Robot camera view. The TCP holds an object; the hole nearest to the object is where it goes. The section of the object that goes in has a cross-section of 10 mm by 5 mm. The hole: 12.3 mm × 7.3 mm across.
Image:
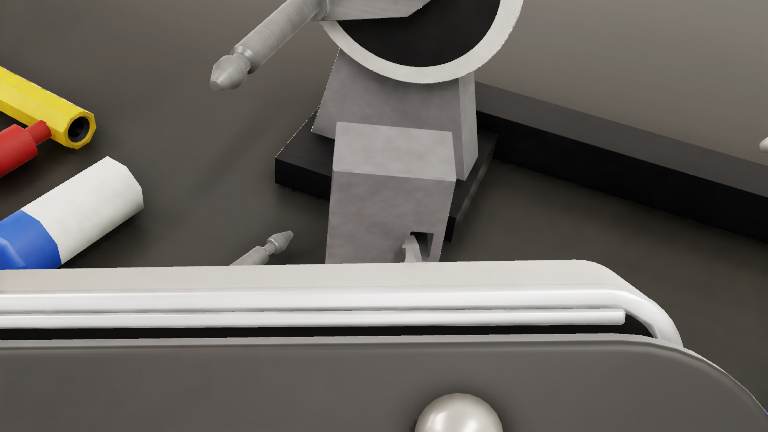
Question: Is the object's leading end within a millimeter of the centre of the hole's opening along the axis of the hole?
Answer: yes
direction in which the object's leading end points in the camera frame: [0.02, -0.65, 0.76]
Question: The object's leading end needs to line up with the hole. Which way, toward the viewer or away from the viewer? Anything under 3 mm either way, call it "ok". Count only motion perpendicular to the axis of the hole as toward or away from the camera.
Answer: ok
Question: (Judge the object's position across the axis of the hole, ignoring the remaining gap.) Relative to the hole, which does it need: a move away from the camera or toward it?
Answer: away
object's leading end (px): [412, 243]
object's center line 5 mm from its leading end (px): [412, 254]
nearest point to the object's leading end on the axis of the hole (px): [419, 247]
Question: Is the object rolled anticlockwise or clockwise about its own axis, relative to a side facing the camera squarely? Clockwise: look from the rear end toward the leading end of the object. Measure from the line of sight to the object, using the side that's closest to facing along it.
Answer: anticlockwise
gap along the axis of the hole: 1 mm
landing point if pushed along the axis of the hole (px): [412, 241]
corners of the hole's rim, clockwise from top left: [410, 231], [434, 233], [428, 261], [405, 259]
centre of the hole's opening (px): [419, 246]
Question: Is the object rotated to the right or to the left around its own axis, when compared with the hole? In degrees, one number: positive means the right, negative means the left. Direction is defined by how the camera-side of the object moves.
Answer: -17
